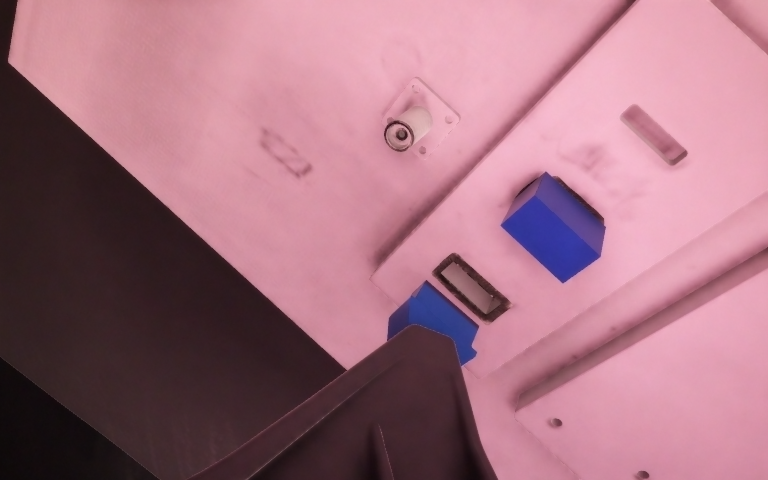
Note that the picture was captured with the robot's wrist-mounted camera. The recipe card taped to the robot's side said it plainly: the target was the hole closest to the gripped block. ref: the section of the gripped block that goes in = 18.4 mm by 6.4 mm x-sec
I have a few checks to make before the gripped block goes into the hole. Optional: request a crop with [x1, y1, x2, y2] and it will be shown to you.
[380, 190, 560, 370]
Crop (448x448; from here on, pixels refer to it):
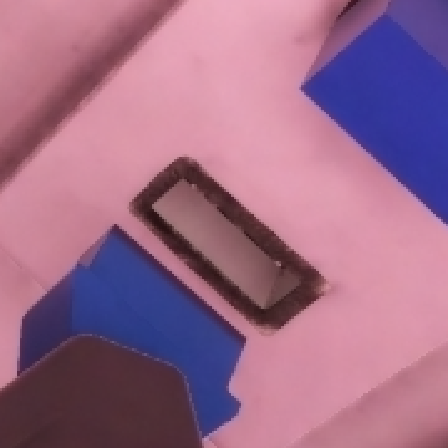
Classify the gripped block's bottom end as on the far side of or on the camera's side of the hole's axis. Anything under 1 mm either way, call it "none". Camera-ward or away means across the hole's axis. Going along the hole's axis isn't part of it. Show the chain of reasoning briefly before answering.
Leading end at x=163, y=297, hole at x=224, y=246
Gap along the axis ≈ 22.1 mm
Pushed straight in, it lands at x=221, y=193
Its miss has a component of 44.6 px towards the camera
Scale that way ≈ 6.8 px/mm
Offset = 44.6 / 6.8 = 6.6 mm
Answer: camera's side
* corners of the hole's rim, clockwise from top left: x=147, y=209, x=184, y=175, x=304, y=284, x=263, y=315
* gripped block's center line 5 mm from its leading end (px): x=149, y=324
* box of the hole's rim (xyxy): [147, 175, 304, 315]
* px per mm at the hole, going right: 8.4
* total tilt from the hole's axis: 1°
